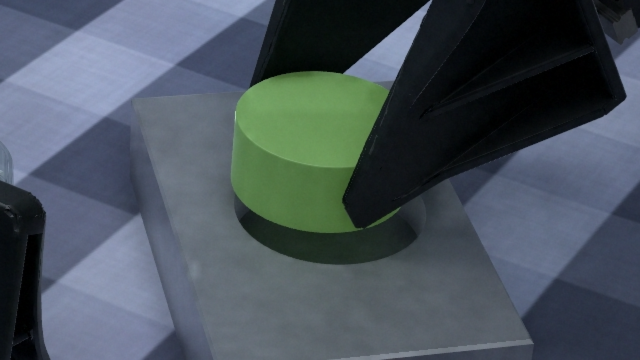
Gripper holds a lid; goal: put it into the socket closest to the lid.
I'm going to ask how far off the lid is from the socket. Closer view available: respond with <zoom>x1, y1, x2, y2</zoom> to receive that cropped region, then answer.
<zoom>180, 0, 520, 340</zoom>
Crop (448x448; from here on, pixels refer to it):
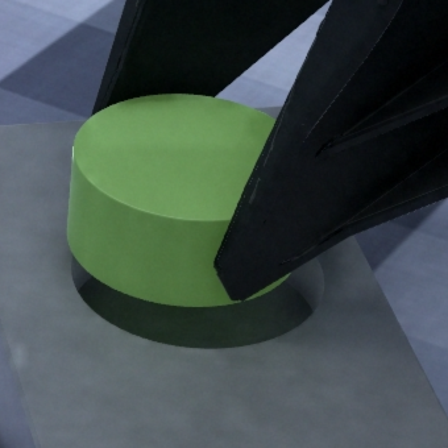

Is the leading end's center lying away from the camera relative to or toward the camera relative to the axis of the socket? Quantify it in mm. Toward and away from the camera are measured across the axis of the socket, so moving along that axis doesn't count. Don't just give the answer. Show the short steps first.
Leading end at (183, 240), socket at (197, 272)
Gap along the axis ≈ 3.7 mm
Pushed straight in, it lands at (182, 254)
Its miss has a component of 17.1 px away from the camera
Scale that way ≈ 2.67 px/mm
Offset = 17.1 / 2.67 = 6.4 mm
Answer: 6.4 mm away

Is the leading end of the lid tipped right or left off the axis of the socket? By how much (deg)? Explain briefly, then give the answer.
Leading end at (183, 240)
20 mm back along its center line: (191, 160)
If it were straight, that would be at (189, 160)
The difference has a component of 1.6 px right
At about 4.8 px/mm, that's 1.6 / 4.8 = 0.3 mm
Its top leans asin(0.3 / 20) = 1° that way, so its leading end points left
Answer: 1° left

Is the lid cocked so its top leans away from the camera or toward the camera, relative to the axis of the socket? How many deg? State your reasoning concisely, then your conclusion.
If it were straight, the lid would be seen about 56° from end-on
It's seen about 56° from end-on
Its top leans 56 - 56 = 0°
Answer: 0°

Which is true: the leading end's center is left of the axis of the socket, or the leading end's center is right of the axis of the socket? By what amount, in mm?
3.7 mm left

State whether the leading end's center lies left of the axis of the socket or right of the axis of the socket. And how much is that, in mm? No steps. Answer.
3.7 mm left
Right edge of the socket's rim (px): (324, 283)
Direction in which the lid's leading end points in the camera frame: [-0.09, 0.83, 0.55]
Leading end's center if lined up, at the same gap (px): (199, 258)
